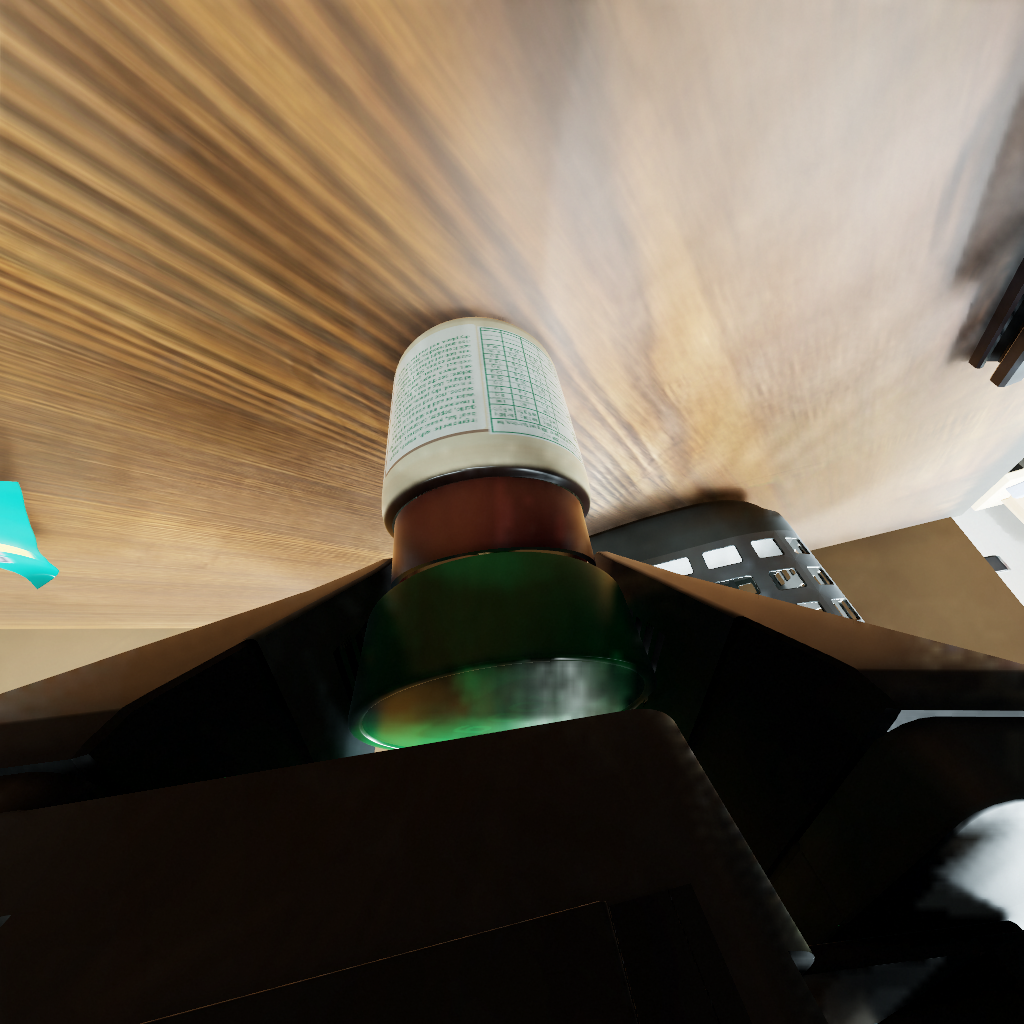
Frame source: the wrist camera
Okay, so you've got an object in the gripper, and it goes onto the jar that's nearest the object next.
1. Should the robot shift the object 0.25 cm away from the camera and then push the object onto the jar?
No. Swing the object's back end 19.4° away from the camera, pivoting on its leading end. Then make that move, and slide it straight on.
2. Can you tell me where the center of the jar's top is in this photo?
[496, 584]
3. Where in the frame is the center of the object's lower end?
[501, 630]
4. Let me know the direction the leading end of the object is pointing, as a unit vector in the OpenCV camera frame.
[-0.12, -0.68, 0.72]
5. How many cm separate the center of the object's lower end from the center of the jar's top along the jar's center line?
1.34 cm
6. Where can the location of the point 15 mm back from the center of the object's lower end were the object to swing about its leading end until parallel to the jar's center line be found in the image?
[507, 694]
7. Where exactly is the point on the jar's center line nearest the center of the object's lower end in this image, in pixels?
[501, 631]
